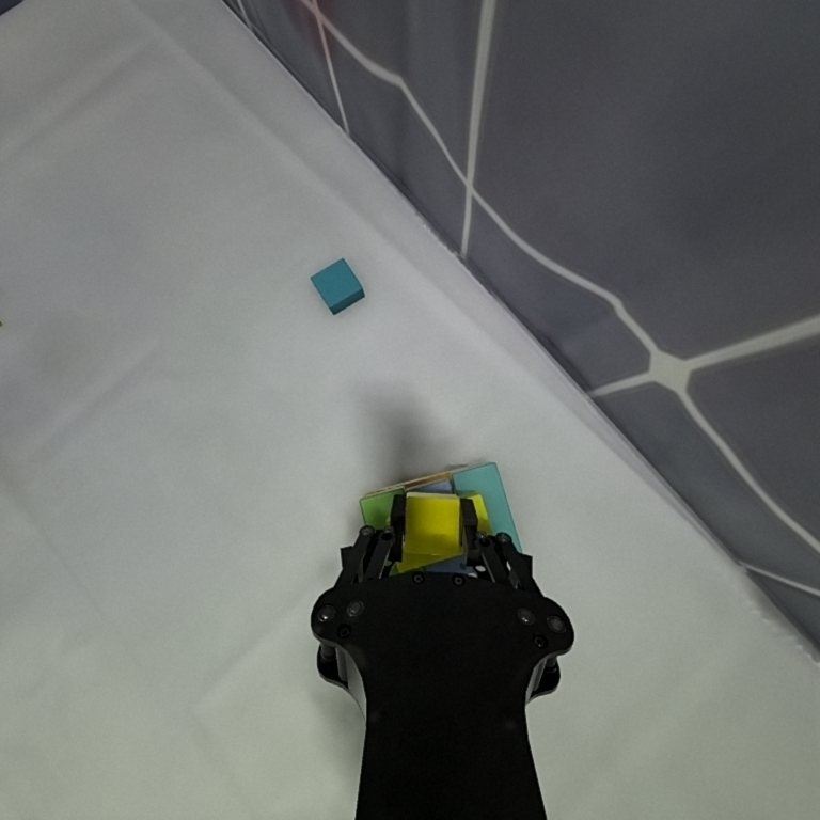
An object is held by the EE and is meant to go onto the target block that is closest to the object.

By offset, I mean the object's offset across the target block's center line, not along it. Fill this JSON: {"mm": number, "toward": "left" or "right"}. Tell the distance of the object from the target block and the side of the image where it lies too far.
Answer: {"mm": 5.7, "toward": "left"}
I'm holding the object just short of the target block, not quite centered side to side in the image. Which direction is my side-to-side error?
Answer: Leftward.
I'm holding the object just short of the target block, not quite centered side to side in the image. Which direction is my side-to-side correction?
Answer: Rightward.
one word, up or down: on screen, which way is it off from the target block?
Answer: up
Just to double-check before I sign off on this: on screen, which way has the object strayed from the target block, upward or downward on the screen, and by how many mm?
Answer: Upward, 8.4 mm
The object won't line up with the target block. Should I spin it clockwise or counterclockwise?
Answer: Spin it 19° counterclockwise.
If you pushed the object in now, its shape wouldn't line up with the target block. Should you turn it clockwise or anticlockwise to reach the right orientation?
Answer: Turn it anticlockwise.
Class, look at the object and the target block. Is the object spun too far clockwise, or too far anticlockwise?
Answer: clockwise
